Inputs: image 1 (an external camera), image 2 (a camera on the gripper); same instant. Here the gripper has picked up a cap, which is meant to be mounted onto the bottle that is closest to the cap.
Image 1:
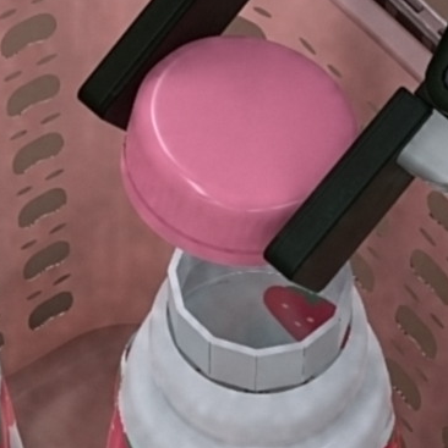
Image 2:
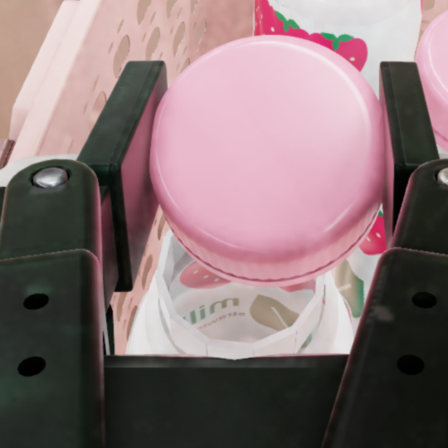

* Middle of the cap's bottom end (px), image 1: (232, 173)
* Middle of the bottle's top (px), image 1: (260, 274)
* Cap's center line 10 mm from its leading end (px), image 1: (243, 139)
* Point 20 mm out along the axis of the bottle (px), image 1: (263, 218)
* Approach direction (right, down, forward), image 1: [0.02, 0.60, 0.80]
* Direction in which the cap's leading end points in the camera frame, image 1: [-0.14, 0.65, 0.74]
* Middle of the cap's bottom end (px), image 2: (272, 171)
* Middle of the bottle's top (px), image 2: (242, 264)
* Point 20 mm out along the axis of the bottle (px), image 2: (241, 216)
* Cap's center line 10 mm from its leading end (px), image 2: (269, 150)
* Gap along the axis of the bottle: 31.9 mm
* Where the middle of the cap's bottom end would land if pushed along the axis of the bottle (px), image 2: (269, 252)
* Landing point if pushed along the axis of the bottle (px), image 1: (230, 265)

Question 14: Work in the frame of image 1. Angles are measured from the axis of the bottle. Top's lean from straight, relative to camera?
5° away from the camera.

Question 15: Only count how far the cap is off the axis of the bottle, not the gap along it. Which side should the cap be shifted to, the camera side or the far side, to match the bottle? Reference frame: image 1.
The camera side, 1.6 mm.

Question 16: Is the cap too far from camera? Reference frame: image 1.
Yes

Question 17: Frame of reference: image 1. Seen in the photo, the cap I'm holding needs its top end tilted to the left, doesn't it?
Yes

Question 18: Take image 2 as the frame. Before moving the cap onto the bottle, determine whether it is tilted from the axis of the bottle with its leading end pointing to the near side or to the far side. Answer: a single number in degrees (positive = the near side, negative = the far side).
-10
